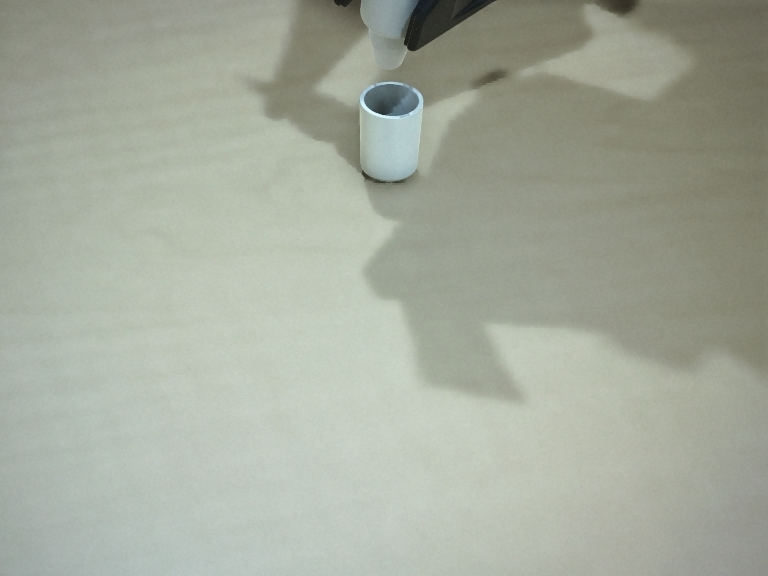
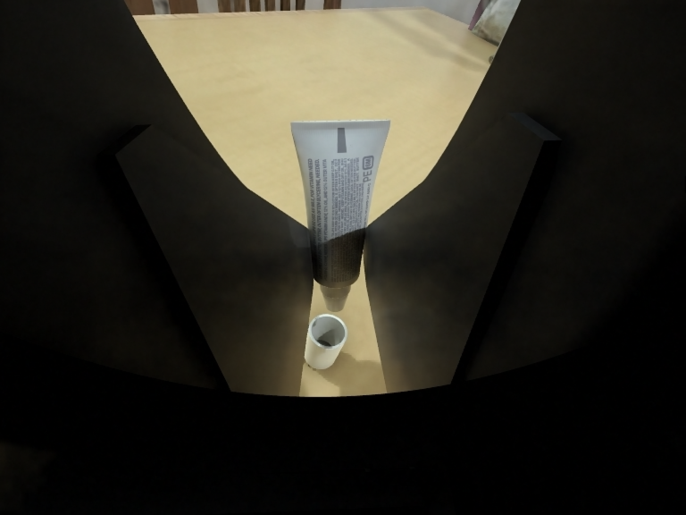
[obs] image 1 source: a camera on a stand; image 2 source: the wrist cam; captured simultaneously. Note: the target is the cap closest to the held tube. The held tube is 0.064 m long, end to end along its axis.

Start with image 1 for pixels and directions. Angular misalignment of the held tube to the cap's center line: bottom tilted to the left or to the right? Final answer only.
left

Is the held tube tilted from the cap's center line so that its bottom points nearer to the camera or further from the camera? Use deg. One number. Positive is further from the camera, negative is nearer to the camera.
13.4

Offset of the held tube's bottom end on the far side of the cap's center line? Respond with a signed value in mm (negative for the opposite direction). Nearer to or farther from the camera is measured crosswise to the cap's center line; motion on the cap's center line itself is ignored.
-2.3

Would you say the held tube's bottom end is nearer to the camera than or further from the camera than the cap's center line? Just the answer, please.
nearer
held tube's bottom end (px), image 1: (387, 60)
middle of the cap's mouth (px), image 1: (391, 100)
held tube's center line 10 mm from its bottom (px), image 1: (391, 30)
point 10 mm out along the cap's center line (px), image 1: (392, 64)
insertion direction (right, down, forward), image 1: [-0.02, 0.78, 0.62]
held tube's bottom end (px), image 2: (334, 306)
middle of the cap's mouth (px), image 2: (328, 330)
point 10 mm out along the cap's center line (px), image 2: (333, 316)
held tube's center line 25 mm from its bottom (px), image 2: (336, 249)
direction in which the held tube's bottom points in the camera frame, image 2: [-0.04, 0.79, 0.61]
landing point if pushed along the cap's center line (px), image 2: (327, 325)
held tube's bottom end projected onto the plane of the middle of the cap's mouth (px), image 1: (386, 105)
